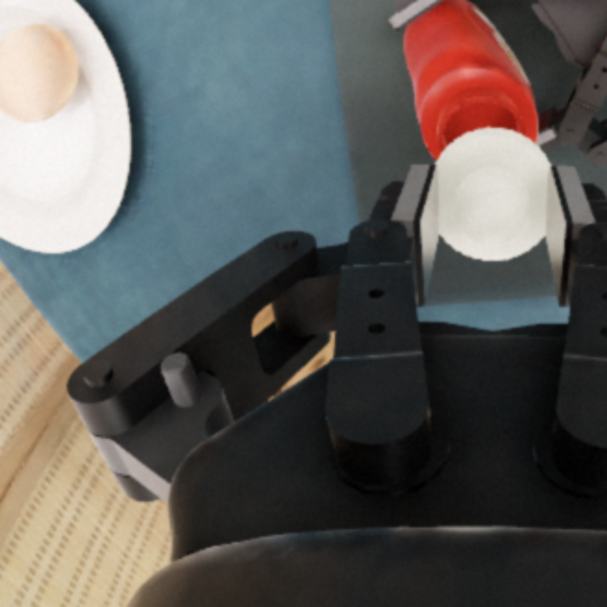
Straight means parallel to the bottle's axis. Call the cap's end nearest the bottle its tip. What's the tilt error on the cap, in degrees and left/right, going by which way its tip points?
2° right

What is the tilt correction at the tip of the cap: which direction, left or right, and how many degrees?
Left, 2°

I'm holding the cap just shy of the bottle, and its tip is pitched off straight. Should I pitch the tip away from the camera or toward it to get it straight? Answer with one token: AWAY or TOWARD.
TOWARD

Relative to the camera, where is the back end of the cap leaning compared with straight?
Toward the camera

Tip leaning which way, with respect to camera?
Away from the camera.

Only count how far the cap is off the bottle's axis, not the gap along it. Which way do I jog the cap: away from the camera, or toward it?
toward
